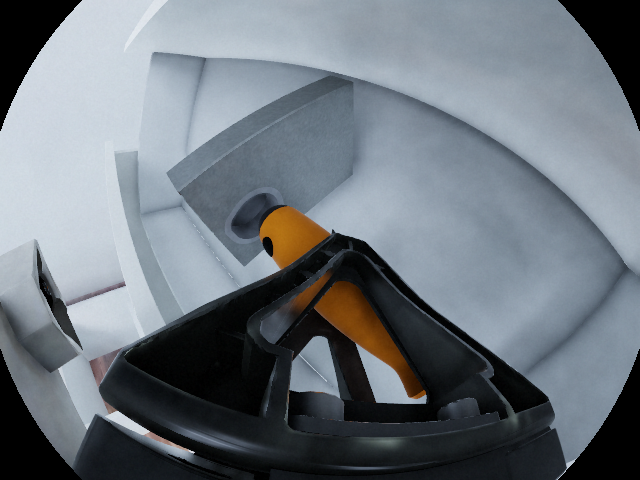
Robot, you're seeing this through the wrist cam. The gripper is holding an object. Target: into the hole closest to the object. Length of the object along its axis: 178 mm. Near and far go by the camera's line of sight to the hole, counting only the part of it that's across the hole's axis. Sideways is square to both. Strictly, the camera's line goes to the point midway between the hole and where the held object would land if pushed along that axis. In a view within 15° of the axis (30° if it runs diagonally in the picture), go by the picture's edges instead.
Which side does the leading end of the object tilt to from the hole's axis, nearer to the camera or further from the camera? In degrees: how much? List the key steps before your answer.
If it were straight, the object would be seen about 55° from end-on
It's seen about 47° from end-on
Its rear end leans 55 - 47 = 8° nearer to the camera, so its leading end points further from the camera
Answer: Further, 8 deg
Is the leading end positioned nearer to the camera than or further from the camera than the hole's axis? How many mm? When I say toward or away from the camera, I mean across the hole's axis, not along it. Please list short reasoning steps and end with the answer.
Leading end at [273, 220], hole at [256, 216]
Gap along the axis ≈ 11.9 mm
Pushed straight in, it lands at [259, 207]
Its miss has a component of 4.4 px nearer to the camera
Scale that way ≈ 1.21 px/mm
Offset = 4.4 / 1.21 = 3.6 mm
Answer: Nearer, 3.6 mm
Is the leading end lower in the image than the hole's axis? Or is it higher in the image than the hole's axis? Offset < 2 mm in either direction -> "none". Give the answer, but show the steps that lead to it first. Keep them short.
Leading end at [273, 220], hole at [256, 216]
Gap along the axis ≈ 11.9 mm
Pushed straight in, it lands at [259, 207]
Its miss has a component of 8.8 px toward the top of the picture
Scale that way ≈ 1.94 px/mm
Offset = 8.8 / 1.94 = 4.5 mm
Answer: Higher
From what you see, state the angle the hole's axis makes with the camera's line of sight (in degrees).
51 deg
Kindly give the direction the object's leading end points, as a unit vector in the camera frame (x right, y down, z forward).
[-0.64, -0.57, 0.51]
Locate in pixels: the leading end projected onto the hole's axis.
[270, 229]
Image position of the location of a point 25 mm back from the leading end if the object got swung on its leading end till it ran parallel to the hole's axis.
[308, 252]
